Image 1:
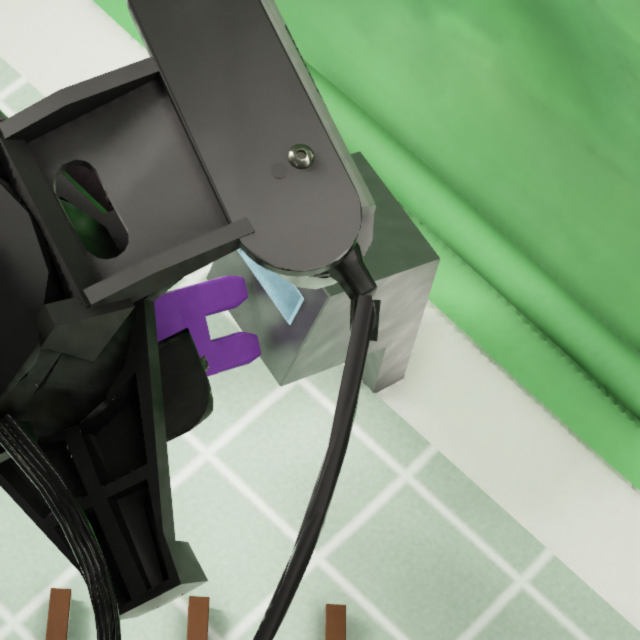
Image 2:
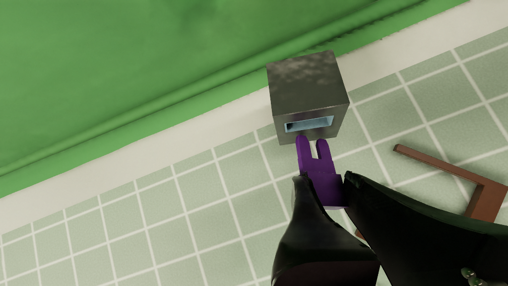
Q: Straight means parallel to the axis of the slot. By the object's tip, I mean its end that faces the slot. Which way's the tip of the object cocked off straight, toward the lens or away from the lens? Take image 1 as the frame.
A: Away
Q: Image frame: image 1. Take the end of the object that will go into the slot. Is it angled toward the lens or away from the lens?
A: Away from the lens
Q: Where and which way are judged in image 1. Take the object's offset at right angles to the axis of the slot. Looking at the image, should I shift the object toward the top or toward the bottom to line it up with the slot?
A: Shift it toward the top of the image.
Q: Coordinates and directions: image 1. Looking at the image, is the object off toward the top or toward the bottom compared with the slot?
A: It's off toward the bottom of the image.
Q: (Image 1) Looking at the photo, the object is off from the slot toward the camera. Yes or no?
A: No
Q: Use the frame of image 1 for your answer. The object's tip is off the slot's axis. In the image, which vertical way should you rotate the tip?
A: Up
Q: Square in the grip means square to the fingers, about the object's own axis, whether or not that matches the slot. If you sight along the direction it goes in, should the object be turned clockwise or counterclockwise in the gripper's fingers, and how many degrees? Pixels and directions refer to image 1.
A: Counterclockwise, 21 degrees
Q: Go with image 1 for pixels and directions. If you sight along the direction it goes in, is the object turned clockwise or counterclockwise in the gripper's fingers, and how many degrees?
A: Clockwise, 21 degrees
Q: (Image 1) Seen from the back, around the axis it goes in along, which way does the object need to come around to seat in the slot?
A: Counterclockwise
